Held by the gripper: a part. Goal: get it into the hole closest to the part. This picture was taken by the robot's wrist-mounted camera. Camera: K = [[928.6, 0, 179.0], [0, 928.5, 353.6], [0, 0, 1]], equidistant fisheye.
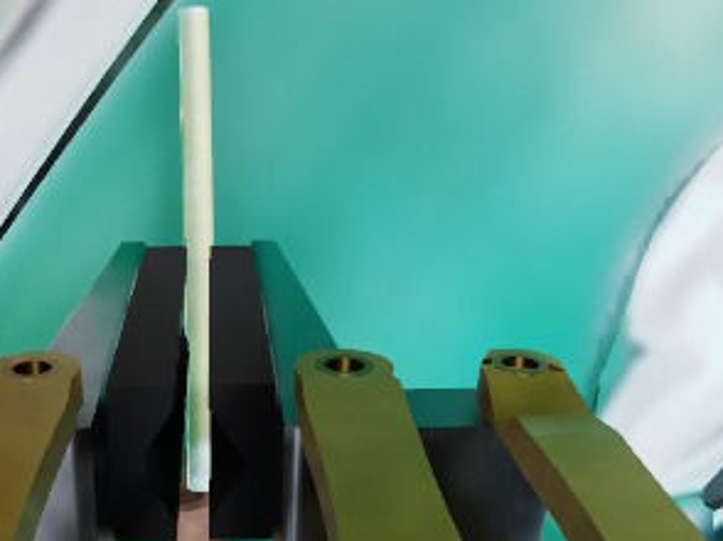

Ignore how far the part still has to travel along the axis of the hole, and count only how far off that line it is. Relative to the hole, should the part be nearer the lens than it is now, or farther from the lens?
Farther
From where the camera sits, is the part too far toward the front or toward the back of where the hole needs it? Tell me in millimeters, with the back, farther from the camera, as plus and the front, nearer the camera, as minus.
-2 mm
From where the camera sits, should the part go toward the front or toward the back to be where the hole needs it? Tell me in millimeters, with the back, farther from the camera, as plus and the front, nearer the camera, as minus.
+2 mm
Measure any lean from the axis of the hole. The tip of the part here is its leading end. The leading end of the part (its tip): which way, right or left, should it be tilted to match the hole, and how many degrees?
Right, 9°
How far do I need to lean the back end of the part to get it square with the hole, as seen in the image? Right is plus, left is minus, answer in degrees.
-9°
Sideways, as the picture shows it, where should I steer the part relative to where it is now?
Further left
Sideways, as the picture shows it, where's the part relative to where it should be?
Too far right
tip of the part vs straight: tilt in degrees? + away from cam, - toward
-6°
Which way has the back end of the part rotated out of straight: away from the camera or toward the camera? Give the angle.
Away from the camera, 6°
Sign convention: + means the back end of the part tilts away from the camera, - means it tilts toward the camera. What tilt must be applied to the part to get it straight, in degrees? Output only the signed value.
-6
